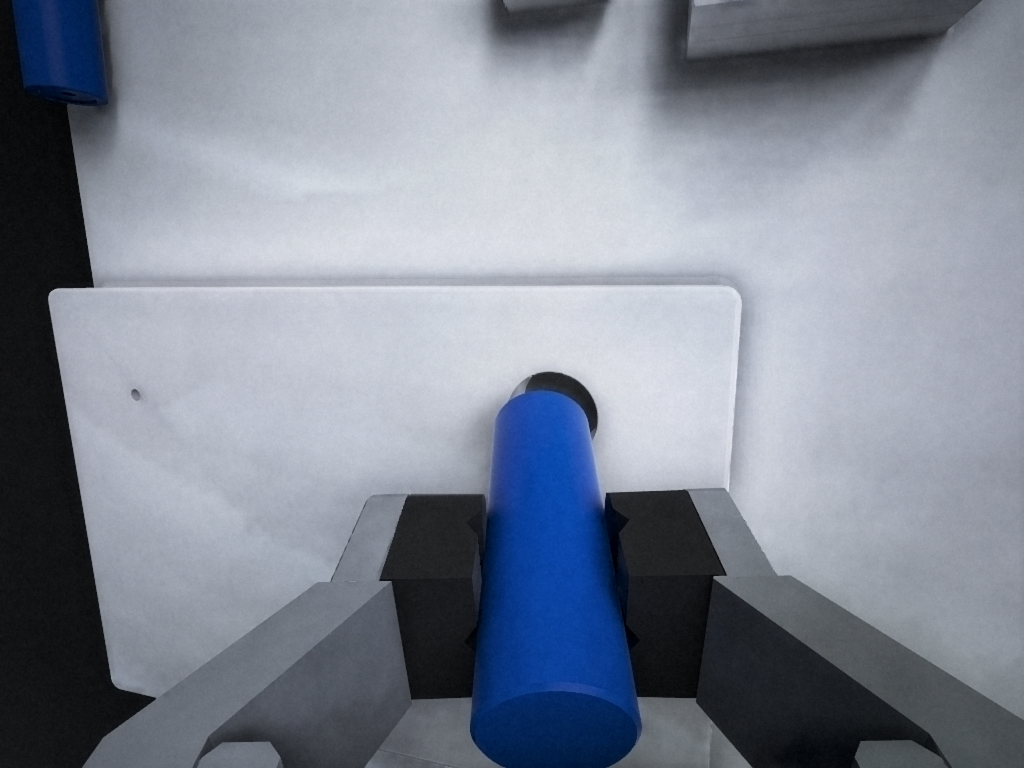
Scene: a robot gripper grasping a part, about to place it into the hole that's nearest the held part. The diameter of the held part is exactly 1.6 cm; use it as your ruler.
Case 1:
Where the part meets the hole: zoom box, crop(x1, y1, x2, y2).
crop(190, 298, 660, 768)
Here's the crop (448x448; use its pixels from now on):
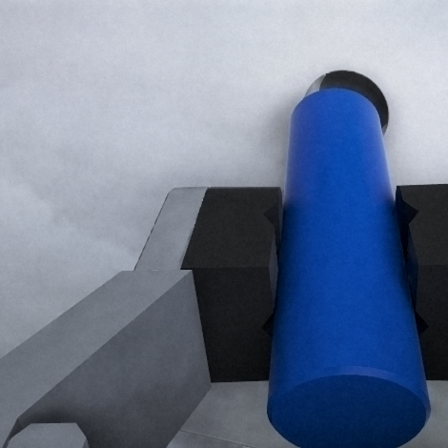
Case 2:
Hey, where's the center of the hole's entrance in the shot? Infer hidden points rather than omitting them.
[343, 114]
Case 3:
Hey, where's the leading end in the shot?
[334, 125]
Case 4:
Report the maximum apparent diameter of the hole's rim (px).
88 px
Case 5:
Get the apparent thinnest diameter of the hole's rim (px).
83 px
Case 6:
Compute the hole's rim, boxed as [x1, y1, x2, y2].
[301, 70, 387, 155]
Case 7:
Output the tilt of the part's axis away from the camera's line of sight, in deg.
36°
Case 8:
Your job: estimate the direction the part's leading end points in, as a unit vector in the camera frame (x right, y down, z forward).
[0.02, -0.51, 0.86]
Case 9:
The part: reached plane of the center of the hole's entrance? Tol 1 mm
no
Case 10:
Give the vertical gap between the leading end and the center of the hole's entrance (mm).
7.9 mm
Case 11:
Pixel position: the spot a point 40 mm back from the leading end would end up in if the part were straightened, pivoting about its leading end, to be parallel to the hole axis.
[254, 225]
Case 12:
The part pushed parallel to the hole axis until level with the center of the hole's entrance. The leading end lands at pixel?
[343, 114]
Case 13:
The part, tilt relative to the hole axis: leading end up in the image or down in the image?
up
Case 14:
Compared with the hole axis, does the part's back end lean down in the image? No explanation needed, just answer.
yes
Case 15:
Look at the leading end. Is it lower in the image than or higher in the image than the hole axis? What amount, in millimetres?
0.0 mm
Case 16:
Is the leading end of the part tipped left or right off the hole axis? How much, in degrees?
left, 13°
